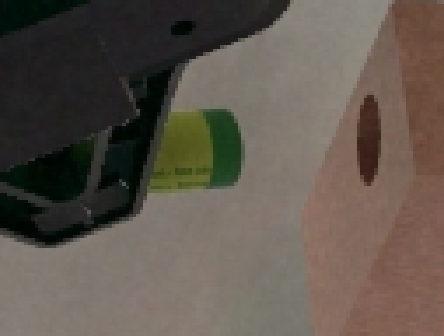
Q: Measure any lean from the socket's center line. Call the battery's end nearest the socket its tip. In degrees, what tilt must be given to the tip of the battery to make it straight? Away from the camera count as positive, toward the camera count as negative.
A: -10°

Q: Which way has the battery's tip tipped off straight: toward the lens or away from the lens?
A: Away from the lens, by 10°.

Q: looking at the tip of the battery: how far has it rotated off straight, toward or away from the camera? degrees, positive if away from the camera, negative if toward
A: +10°

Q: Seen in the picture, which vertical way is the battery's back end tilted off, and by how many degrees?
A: Down, 5°

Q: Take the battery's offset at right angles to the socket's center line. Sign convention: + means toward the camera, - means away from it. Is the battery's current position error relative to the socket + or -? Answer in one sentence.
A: The error is -.

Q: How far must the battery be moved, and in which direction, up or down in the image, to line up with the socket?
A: 1.2 mm up
